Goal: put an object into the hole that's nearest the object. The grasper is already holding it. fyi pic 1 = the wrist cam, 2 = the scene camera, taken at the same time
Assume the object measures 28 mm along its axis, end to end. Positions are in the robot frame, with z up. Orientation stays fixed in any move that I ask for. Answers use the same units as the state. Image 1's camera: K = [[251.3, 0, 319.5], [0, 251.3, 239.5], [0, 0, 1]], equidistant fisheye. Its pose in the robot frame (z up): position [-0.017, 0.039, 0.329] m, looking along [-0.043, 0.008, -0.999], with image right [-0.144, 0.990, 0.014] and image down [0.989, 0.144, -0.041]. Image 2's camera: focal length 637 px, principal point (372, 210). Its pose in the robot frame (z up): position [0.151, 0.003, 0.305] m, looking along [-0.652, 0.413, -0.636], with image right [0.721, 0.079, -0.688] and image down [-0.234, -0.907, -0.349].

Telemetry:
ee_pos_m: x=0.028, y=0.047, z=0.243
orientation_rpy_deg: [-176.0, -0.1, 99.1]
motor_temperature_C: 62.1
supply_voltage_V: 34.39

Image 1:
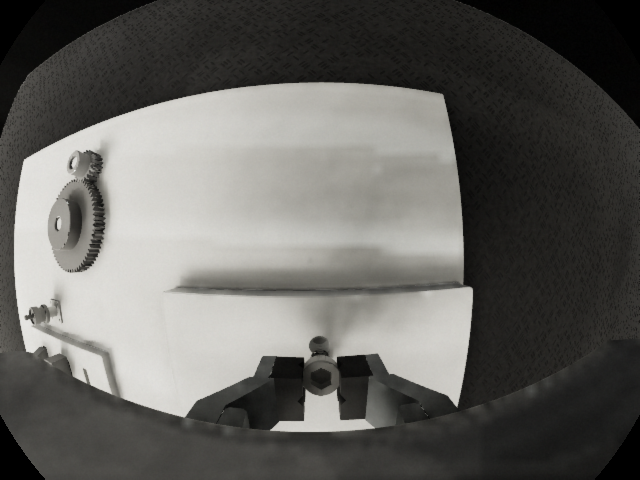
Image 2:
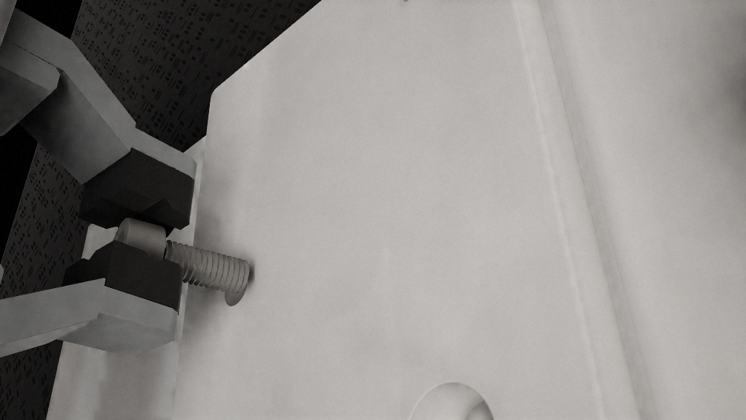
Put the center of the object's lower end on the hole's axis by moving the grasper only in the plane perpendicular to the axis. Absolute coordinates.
x=0.023, y=0.046, z=0.243
